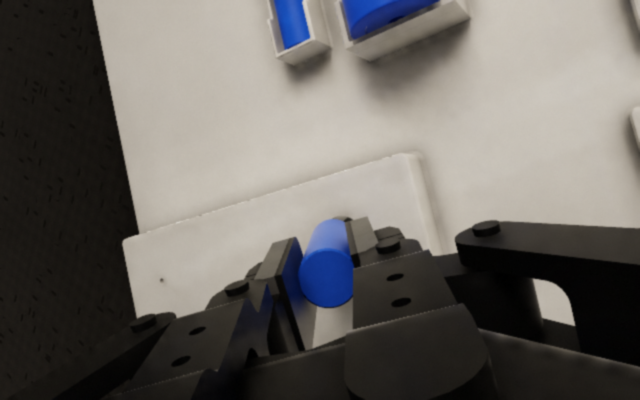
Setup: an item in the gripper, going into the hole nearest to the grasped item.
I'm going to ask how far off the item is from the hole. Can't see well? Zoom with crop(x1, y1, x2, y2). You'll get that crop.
crop(200, 120, 440, 360)
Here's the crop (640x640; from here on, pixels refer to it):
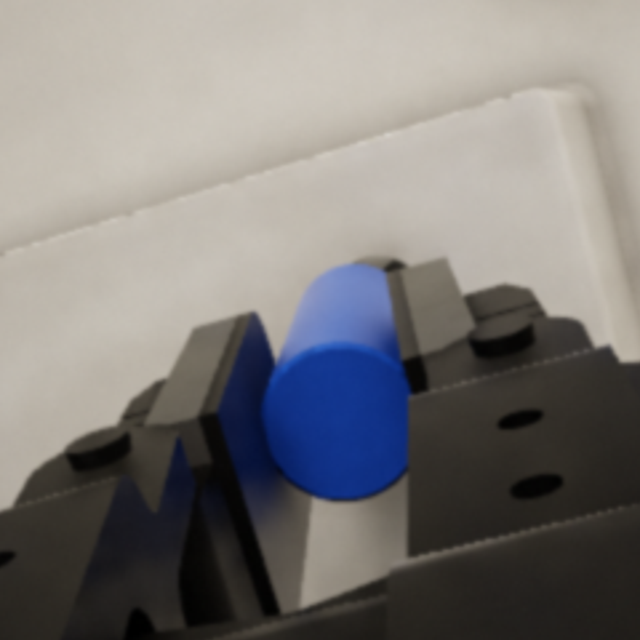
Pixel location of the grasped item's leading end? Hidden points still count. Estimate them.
(355, 322)
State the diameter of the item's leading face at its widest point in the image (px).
119
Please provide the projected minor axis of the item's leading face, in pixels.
116
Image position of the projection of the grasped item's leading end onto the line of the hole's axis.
(356, 324)
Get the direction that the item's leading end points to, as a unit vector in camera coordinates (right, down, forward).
[0.05, -0.12, 0.99]
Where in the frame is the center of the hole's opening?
(379, 318)
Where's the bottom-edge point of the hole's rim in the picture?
(393, 379)
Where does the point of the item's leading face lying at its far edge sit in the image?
(299, 340)
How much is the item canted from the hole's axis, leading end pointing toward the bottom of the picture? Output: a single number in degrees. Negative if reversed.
-11
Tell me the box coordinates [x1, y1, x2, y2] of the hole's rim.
[325, 257, 435, 380]
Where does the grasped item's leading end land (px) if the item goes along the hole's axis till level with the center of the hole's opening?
(377, 317)
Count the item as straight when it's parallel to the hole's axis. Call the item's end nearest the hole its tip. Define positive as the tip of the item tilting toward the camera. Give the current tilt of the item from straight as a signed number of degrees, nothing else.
-25
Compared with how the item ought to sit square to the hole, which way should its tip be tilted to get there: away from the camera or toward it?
Toward it
